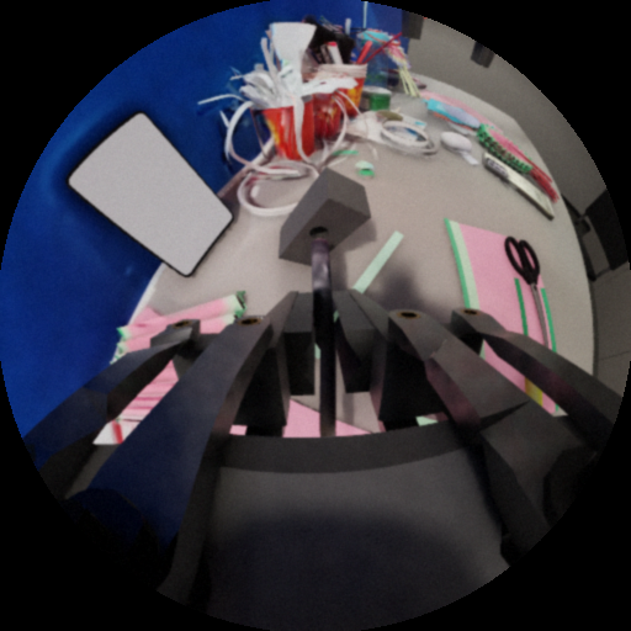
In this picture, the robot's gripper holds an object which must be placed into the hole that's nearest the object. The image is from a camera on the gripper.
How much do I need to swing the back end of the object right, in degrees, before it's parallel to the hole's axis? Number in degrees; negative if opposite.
-1

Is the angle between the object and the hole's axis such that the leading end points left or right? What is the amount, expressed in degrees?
Left, 1 deg
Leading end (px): (319, 242)
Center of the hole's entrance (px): (319, 233)
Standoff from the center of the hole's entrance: 7.1 mm
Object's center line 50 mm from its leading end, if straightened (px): (322, 319)
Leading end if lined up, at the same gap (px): (319, 241)
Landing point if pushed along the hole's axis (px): (319, 233)
